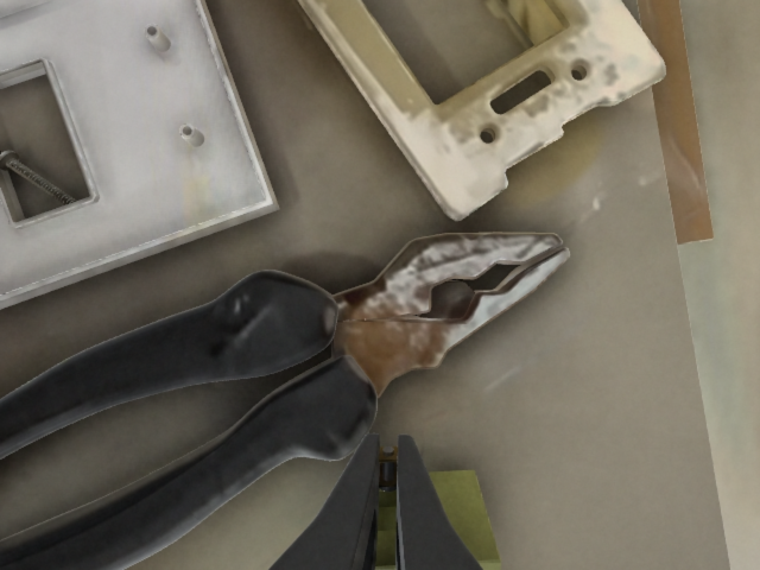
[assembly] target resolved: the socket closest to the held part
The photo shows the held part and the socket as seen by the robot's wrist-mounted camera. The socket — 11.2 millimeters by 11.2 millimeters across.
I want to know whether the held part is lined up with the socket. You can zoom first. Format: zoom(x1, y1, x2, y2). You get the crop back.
zoom(320, 410, 480, 570)
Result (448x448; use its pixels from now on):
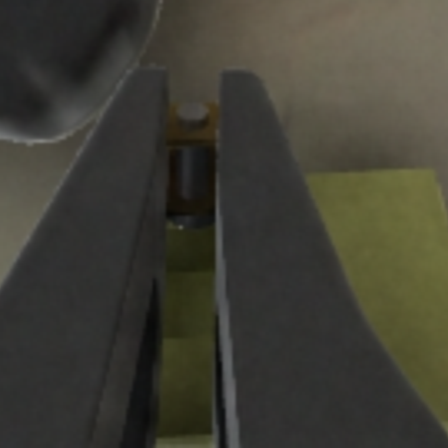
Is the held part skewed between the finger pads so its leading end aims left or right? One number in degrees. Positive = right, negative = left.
1
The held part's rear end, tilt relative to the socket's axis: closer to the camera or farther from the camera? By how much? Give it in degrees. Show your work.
If it were straight, the held part would be seen about 40° from end-on
It's seen about 53° from end-on
Its rear end leans 53 - 40 = 13° farther from the camera, so its leading end points closer to the camera
Answer: 13° farther
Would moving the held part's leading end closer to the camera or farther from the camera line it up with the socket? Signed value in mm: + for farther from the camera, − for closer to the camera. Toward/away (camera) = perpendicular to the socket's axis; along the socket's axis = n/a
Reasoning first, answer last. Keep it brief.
Leading end at (193, 220), socket at (195, 279)
Gap along the axis ≈ 11.5 mm
Pushed straight in, it lands at (194, 311)
Its miss has a component of 32.2 px closer to the camera
Scale that way ≈ 9.99 px/mm
Offset = 32.2 / 9.99 = 3.2 mm
Answer: 3.2
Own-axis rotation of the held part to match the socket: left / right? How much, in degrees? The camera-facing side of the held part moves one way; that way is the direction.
0°
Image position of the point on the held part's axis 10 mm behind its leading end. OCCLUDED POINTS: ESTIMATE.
(192, 113)
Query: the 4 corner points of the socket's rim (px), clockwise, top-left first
(132, 230), (250, 224), (264, 333), (134, 340)
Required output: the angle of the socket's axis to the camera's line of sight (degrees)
38
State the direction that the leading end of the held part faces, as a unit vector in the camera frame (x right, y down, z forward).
[0.01, 0.98, 0.22]
